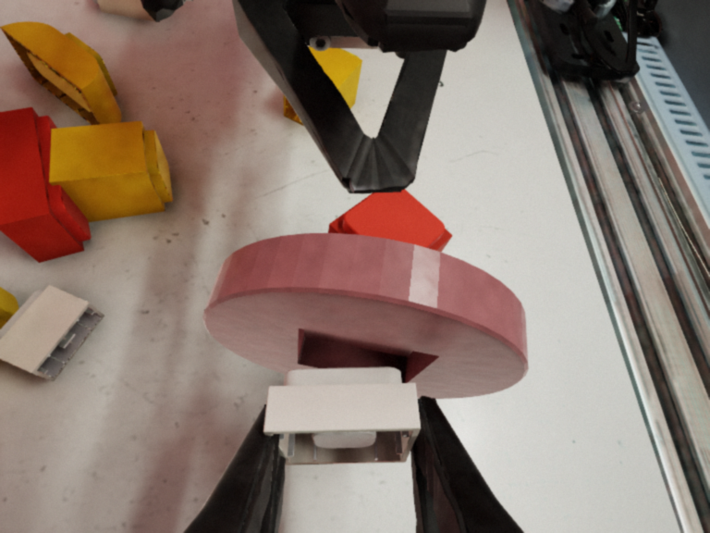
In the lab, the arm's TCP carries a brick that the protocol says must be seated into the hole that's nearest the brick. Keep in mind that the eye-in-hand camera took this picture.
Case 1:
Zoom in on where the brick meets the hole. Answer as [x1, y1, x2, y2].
[240, 220, 510, 490]
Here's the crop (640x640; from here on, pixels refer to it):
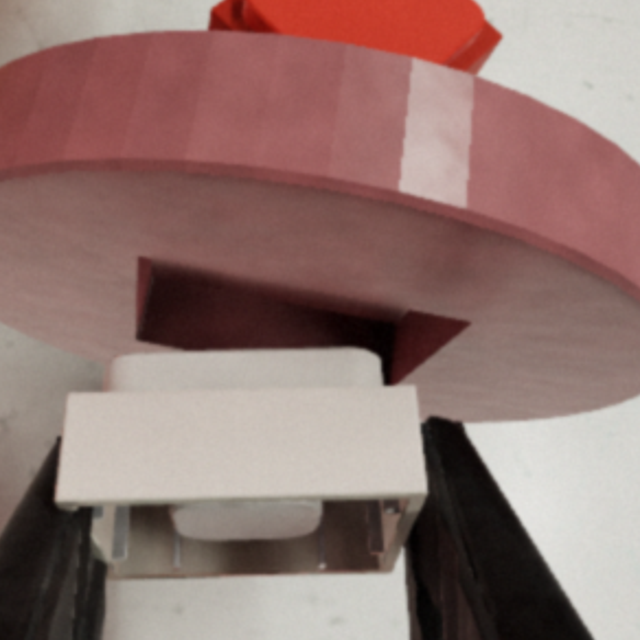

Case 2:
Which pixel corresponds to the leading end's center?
(245,399)

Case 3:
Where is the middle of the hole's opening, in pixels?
(282,332)

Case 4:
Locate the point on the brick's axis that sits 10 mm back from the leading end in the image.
(246,496)

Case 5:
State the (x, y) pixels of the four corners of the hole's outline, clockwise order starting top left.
(137,255), (473,322), (389,389), (135,340)

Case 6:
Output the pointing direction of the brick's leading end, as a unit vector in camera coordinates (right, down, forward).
[-0.02, -0.79, 0.61]

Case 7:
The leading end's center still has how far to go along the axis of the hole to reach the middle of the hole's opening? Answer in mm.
7.7 mm

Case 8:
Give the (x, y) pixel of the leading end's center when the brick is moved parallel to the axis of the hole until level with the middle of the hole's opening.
(257,328)

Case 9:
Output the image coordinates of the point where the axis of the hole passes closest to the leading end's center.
(271,403)

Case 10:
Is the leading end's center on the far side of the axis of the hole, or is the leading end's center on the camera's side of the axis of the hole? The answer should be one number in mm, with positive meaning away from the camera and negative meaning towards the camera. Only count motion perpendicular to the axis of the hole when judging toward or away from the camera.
0.2

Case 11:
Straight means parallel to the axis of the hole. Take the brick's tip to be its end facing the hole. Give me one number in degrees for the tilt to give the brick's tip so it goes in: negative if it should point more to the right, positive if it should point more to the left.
-10°

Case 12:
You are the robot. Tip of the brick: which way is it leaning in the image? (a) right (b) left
b

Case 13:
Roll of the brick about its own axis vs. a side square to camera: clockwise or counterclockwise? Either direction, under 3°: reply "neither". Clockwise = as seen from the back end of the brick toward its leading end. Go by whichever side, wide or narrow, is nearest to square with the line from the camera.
neither

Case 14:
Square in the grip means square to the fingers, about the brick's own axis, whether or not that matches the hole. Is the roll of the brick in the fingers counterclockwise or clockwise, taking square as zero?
Counterclockwise

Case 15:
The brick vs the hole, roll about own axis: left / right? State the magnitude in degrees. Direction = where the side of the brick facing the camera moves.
9° left

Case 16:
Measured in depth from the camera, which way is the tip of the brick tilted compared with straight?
Away from the camera

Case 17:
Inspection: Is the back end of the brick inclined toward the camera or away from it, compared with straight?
The back end is inclined 9° toward the camera.
